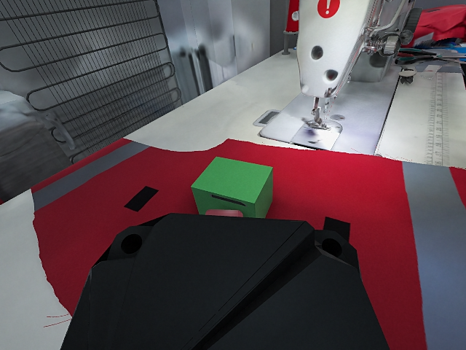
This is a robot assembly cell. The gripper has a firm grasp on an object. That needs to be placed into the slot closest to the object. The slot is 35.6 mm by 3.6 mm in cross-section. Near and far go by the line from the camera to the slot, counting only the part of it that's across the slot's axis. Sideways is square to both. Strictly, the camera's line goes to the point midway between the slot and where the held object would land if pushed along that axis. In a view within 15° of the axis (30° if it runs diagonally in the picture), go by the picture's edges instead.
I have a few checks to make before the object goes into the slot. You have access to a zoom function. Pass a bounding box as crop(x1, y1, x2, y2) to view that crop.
crop(170, 170, 270, 270)
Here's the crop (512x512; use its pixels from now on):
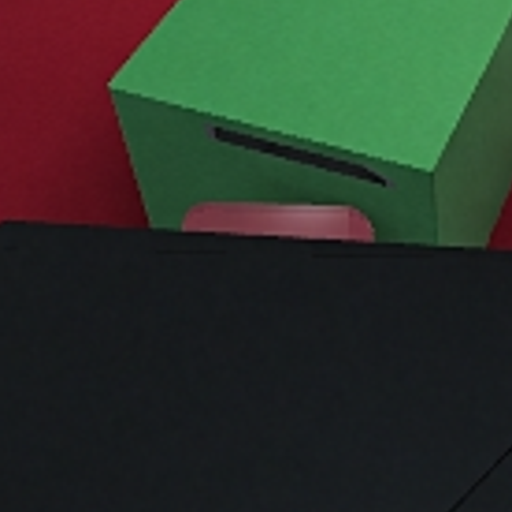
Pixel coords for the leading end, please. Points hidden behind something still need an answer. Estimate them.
(278, 208)
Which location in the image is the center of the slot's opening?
(297, 155)
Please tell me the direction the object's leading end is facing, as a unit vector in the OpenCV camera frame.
[-0.01, -0.69, 0.73]
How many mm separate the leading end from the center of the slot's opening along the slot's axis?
7.6 mm
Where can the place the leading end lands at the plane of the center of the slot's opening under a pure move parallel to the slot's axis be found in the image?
(296, 179)
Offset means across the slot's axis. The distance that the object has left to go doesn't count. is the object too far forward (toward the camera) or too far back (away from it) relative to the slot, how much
too far back, 6.6 mm
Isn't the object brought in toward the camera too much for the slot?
No
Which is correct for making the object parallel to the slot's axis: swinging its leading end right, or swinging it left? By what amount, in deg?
24° right
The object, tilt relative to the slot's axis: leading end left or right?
left
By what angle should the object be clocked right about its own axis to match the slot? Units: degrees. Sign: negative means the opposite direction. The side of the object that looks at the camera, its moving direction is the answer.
-11
